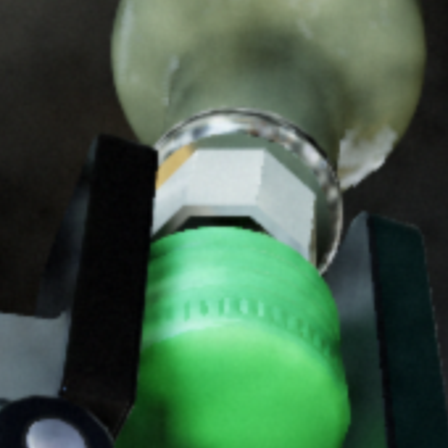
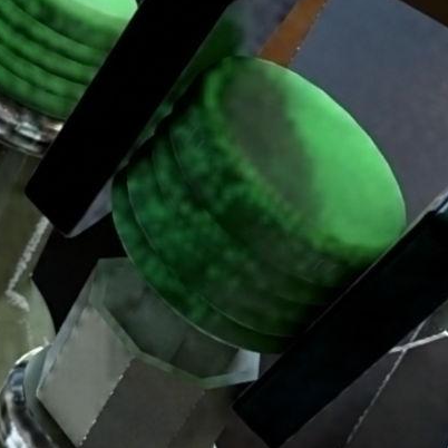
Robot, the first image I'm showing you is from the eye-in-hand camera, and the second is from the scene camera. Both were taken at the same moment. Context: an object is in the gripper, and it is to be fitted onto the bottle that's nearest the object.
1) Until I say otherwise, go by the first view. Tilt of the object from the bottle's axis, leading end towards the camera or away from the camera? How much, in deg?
4° towards
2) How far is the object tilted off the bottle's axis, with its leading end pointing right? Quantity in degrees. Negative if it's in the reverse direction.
-9
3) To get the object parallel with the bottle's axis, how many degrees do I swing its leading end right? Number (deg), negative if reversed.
9
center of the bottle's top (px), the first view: (223, 284)
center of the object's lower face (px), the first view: (214, 324)
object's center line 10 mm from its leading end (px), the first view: (218, 386)
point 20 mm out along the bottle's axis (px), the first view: (203, 389)
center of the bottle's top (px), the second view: (178, 319)
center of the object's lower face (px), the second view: (213, 261)
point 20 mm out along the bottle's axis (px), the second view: (267, 174)
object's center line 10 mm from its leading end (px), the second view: (270, 199)
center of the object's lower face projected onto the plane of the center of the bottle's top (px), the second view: (178, 318)
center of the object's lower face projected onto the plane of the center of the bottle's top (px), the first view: (222, 283)
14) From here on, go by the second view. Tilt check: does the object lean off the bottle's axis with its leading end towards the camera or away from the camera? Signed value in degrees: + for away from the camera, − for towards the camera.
4
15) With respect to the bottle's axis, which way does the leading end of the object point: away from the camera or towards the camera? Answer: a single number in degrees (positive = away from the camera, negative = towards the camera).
4
